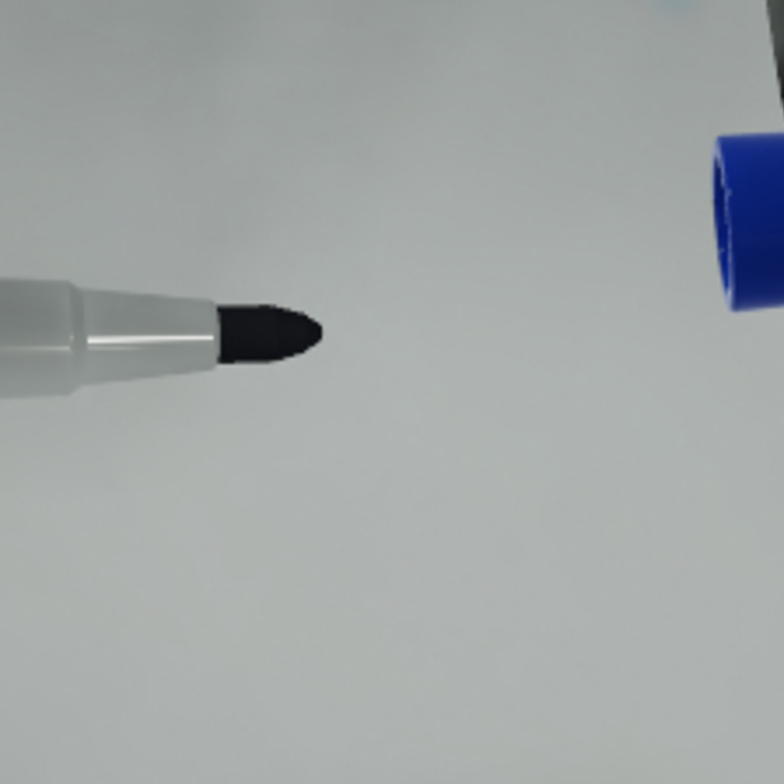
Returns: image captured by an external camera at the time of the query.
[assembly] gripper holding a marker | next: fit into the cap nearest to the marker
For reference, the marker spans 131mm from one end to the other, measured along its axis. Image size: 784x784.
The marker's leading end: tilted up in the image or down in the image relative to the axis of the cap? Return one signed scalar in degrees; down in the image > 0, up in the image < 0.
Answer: +4

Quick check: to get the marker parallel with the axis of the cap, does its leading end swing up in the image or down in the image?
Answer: up

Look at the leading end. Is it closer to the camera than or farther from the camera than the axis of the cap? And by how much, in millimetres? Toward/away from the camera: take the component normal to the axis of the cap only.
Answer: Can't tell exactly from this view: somewhere between 5.0 mm closer and 8.0 mm farther. A closer look or another angle would help.

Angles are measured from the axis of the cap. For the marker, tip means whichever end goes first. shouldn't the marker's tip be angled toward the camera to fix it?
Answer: yes

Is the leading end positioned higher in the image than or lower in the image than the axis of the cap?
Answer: lower

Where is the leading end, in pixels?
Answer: (321,332)

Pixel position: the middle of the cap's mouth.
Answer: (721,225)

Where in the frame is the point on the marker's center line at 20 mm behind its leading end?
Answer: (67,337)

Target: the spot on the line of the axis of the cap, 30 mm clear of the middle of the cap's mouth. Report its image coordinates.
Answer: (340,261)

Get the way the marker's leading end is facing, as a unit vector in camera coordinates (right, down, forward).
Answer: [0.97, -0.04, 0.22]

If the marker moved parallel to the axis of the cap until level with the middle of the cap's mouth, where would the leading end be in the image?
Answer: (726,294)

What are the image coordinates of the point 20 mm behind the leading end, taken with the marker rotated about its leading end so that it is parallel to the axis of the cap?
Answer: (72,356)
